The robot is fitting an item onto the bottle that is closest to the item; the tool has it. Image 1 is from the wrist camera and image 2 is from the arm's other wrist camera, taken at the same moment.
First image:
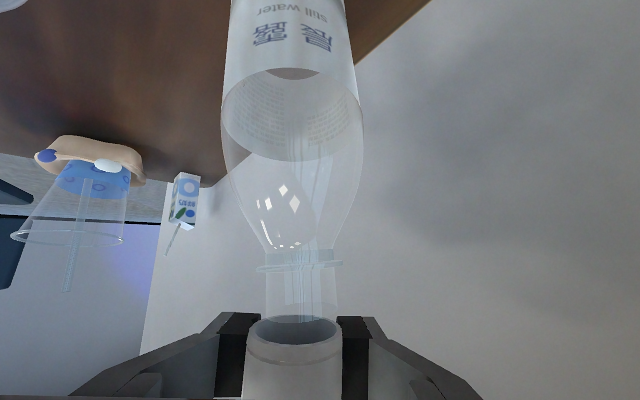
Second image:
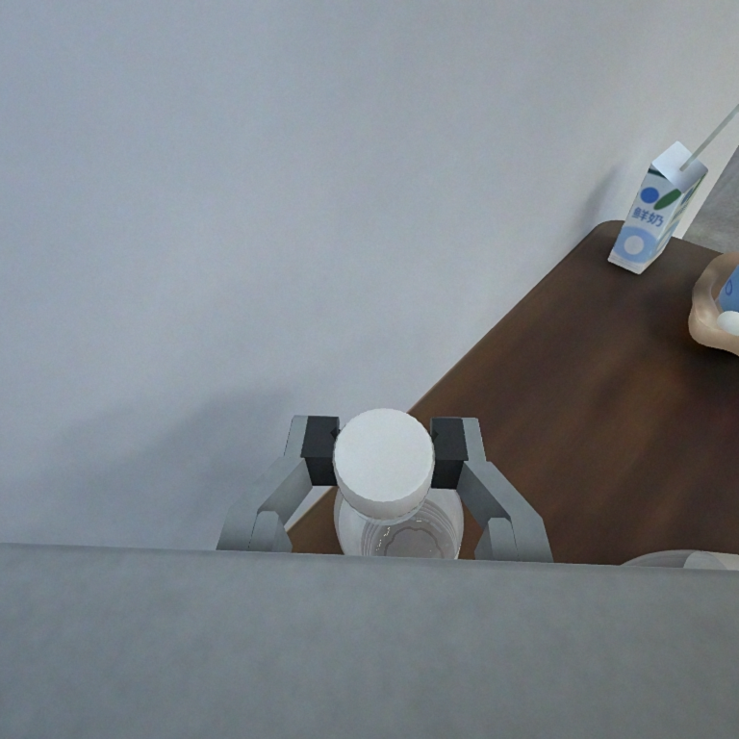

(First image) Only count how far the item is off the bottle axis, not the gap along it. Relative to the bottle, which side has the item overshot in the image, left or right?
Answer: Left
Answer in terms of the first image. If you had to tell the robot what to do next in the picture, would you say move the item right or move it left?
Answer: I'd say move it right.
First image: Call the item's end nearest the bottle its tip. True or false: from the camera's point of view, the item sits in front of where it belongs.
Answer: True
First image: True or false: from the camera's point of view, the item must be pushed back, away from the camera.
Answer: True
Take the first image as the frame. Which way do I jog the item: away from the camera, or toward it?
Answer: away
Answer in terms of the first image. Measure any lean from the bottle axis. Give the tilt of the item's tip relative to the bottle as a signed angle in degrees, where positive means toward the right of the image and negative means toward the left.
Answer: +6.1°
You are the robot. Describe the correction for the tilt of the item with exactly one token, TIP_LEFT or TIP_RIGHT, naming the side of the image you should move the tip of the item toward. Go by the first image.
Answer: TIP_LEFT
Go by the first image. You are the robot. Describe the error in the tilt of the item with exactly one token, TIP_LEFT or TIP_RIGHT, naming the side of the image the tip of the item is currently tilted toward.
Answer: TIP_RIGHT
